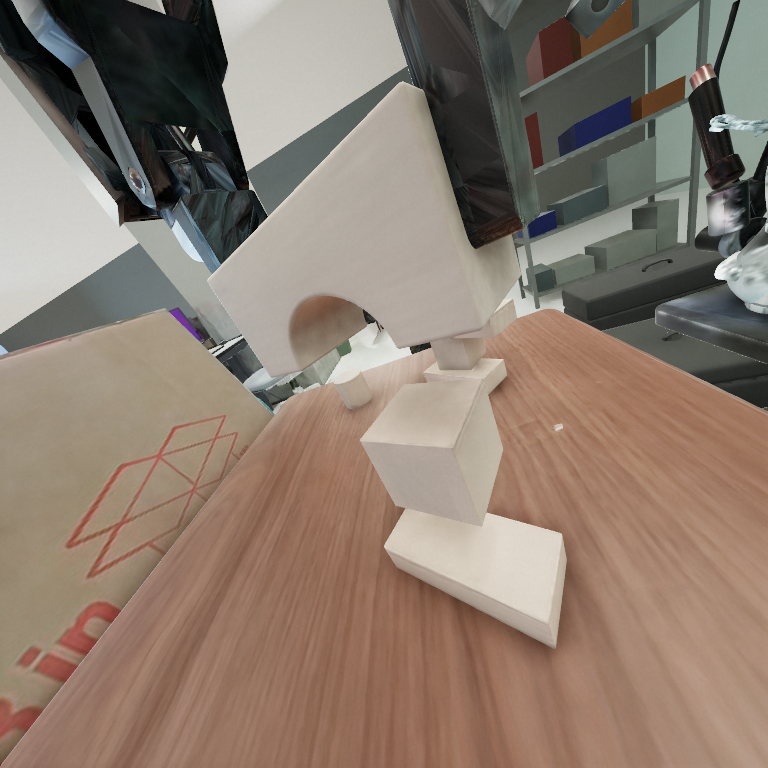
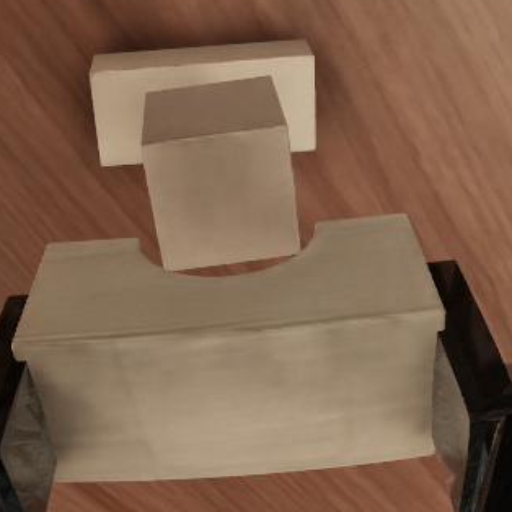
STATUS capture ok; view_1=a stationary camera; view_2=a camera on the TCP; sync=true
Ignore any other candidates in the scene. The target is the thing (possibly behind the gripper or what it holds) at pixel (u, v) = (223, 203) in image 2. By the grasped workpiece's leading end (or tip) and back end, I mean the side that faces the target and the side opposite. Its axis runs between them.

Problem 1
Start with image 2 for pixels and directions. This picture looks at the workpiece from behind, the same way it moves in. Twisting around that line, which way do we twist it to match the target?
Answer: Counterclockwise.

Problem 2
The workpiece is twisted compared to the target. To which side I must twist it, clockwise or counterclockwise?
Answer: Counterclockwise

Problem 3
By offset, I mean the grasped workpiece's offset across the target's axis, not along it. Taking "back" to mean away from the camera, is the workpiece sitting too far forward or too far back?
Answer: too far back

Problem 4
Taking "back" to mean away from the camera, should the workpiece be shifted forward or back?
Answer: forward

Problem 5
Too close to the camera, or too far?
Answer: Too far.

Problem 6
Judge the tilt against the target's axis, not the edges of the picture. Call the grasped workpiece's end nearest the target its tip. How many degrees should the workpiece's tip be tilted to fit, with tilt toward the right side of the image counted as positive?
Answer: -3°
